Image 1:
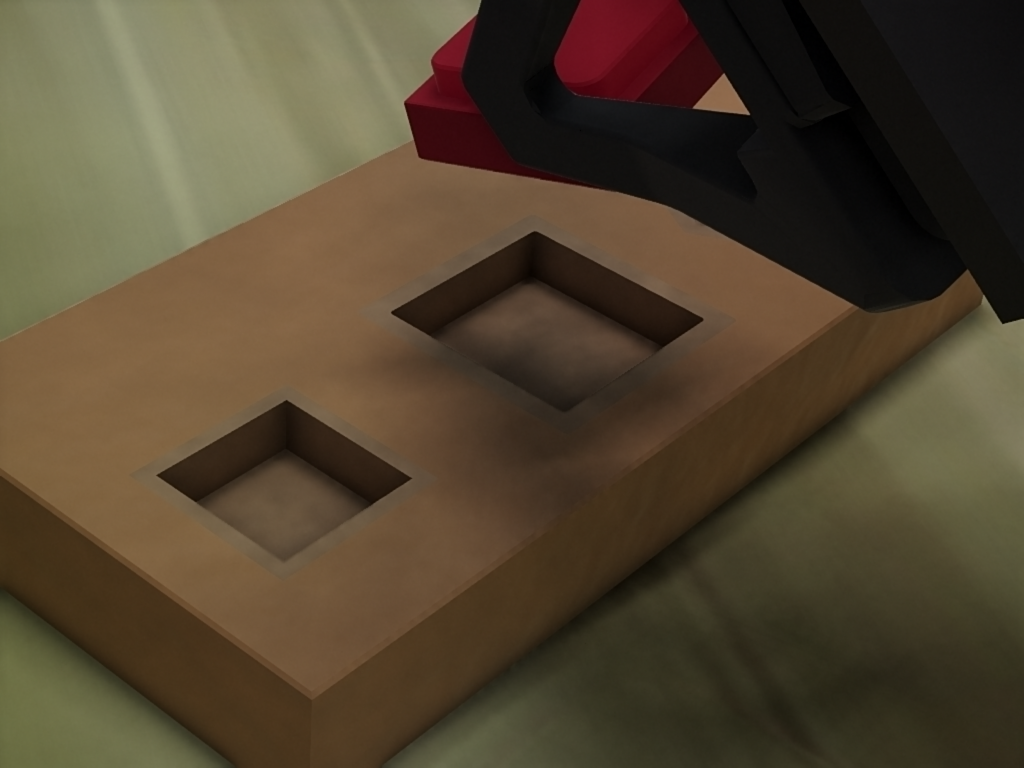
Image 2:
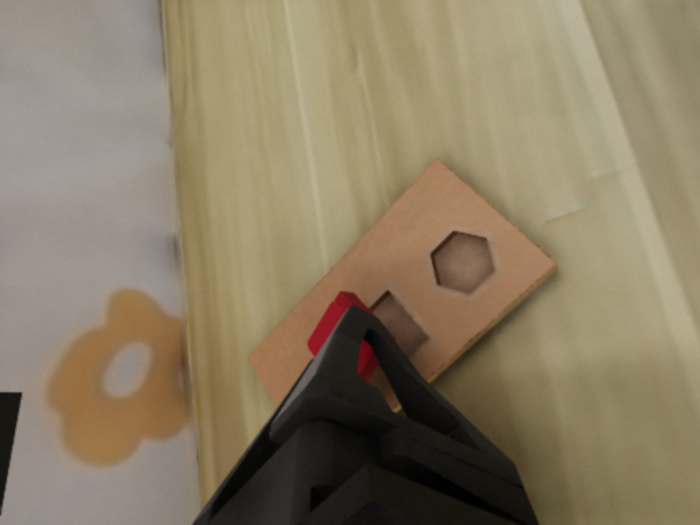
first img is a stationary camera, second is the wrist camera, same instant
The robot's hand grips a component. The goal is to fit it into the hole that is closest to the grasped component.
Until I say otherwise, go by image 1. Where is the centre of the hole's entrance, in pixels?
x=548, y=316
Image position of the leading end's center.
x=576, y=115
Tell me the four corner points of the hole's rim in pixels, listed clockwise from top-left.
x=389, y=312, x=535, y=230, x=705, y=319, x=564, y=413
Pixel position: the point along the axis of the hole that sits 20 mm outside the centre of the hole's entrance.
x=561, y=200
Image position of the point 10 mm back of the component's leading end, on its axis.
x=562, y=51
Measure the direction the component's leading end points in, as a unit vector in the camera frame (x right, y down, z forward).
[0.20, 0.77, 0.60]
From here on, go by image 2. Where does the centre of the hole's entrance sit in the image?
x=385, y=334
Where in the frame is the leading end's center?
x=356, y=342
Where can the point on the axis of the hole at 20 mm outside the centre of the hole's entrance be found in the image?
x=370, y=334
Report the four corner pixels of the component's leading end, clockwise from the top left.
x=354, y=292, x=397, y=338, x=359, y=394, x=322, y=344
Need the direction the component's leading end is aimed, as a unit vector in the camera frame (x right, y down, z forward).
[0.68, 0.13, 0.72]
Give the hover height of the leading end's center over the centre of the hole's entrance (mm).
35.3 mm
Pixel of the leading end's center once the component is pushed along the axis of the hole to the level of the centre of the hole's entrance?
x=385, y=340
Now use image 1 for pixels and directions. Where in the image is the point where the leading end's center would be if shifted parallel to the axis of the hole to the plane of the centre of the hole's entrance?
x=552, y=327
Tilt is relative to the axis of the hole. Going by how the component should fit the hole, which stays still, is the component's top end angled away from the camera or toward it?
The top end is angled 3 degrees toward the camera.
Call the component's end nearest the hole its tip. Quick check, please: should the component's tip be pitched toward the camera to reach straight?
Yes
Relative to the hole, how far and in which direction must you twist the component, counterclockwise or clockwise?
Twist it 8° clockwise.
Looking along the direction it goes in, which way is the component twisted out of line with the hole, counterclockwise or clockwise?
It's twisted 8° counterclockwise out of line.
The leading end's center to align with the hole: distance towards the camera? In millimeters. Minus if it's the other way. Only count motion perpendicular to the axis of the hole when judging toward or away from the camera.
-2.9
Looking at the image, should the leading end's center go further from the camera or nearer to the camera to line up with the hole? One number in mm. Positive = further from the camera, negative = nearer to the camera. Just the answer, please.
2.9
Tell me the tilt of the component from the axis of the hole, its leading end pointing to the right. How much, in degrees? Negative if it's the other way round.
16
